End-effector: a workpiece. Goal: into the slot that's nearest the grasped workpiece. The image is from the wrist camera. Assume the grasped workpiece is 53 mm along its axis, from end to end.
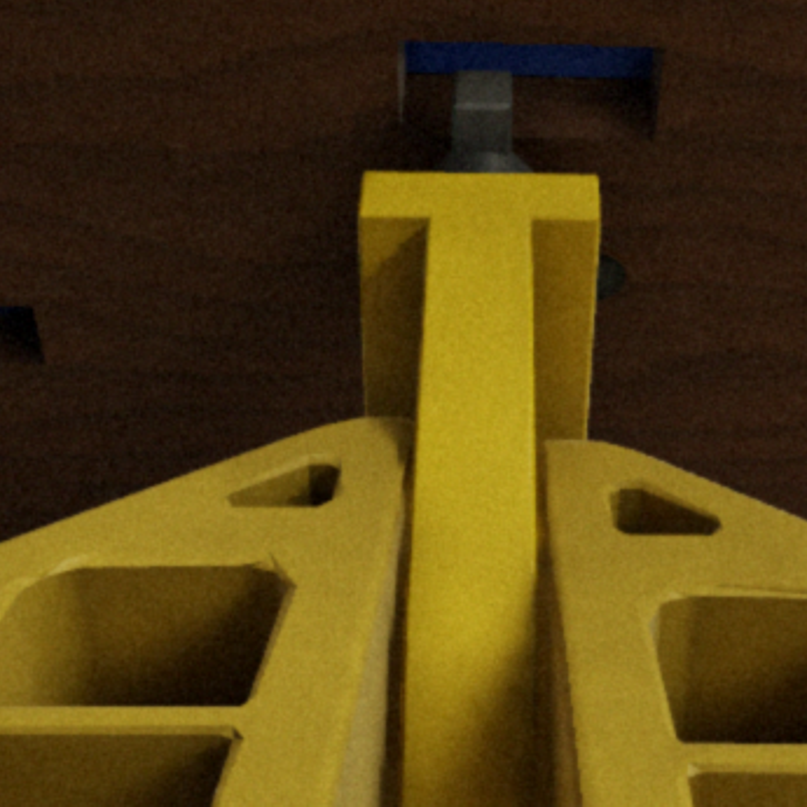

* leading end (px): (481, 157)
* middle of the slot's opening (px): (529, 91)
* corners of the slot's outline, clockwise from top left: (398, 41), (663, 48), (653, 138), (401, 132)
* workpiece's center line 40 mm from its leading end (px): (470, 680)
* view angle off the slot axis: 46°
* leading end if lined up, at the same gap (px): (529, 106)
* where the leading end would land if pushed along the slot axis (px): (482, 142)
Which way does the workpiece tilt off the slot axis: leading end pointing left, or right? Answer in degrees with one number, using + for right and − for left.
-1
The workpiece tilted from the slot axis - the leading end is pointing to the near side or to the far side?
far side
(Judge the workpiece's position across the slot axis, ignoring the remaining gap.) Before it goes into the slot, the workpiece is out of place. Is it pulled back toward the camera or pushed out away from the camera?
Pushed out
